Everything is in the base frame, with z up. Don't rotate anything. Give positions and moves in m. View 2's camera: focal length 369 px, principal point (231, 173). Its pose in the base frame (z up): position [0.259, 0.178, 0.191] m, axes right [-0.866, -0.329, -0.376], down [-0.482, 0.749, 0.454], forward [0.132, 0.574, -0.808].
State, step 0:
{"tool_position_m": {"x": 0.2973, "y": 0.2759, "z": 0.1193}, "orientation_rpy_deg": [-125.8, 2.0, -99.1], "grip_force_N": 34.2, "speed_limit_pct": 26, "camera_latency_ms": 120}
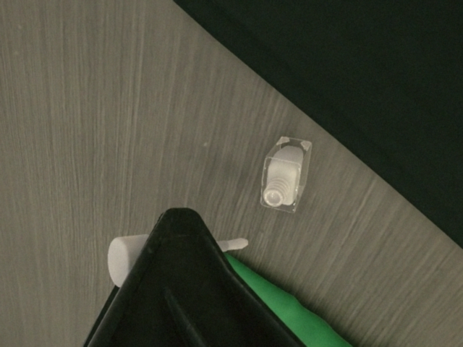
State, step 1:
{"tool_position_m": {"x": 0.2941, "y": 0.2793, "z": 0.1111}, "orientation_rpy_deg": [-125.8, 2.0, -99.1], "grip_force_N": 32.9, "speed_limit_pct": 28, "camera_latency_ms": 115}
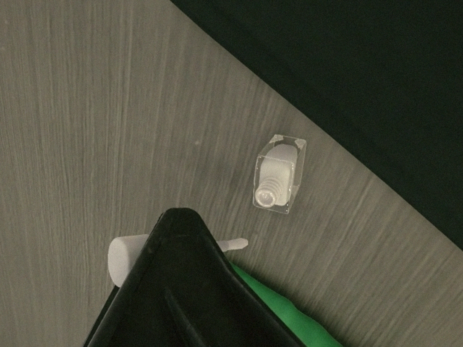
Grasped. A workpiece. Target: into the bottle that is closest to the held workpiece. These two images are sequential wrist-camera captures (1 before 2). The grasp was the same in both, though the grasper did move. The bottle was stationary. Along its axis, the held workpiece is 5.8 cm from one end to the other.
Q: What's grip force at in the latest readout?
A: 32.9 N
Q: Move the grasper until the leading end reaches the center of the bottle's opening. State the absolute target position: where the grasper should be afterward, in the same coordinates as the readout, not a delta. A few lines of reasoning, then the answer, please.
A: Now at {"x": 0.2941, "y": 0.2793, "z": 0.1111}
Move by {"x": 0.0026, "y": -0.0017, "z": -0.0313}
x: 0.2941 + 0.0026 = 0.2967
y: 0.2793 - 0.0017 = 0.2776
z: 0.1111 - 0.0313 = 0.0798
So: {"x": 0.2967, "y": 0.2776, "z": 0.0798}
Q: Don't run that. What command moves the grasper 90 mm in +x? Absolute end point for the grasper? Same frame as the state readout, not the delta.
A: {"x": 0.3841, "y": 0.2793, "z": 0.1111}
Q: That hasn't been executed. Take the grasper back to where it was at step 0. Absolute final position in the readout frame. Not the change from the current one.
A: {"x": 0.2973, "y": 0.2759, "z": 0.1193}
